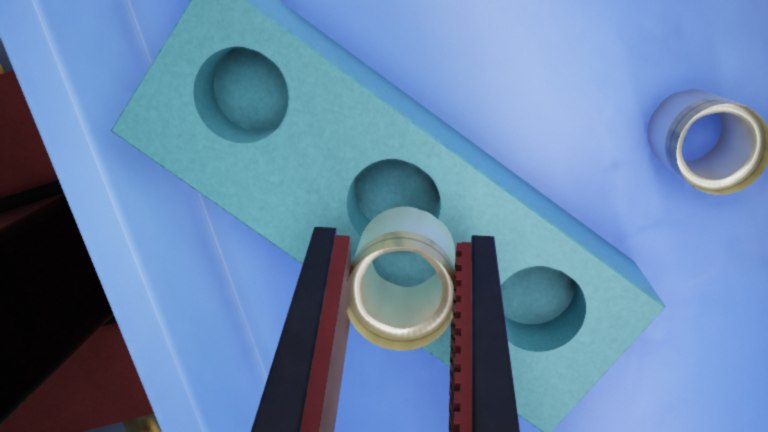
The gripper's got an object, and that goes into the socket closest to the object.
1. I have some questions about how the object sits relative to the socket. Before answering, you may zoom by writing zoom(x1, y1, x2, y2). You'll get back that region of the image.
zoom(280, 110, 550, 380)
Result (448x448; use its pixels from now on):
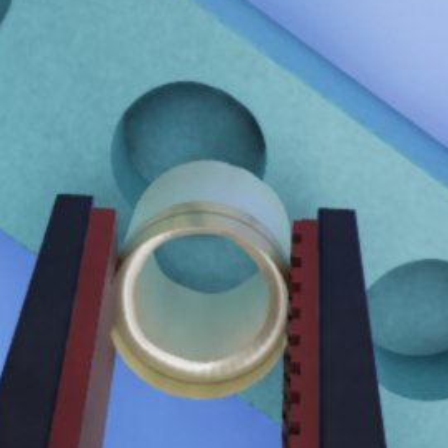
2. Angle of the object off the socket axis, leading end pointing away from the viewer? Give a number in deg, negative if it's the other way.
-1
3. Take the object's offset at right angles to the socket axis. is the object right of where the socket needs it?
yes
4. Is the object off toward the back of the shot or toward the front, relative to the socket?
Toward the back
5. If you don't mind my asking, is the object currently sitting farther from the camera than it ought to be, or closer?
farther
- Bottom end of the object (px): (210, 236)
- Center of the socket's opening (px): (188, 157)
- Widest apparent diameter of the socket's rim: 157 px
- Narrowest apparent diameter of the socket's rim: 149 px
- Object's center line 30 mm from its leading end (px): (198, 314)
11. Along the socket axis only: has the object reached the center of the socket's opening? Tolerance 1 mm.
No
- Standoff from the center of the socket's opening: 11 mm
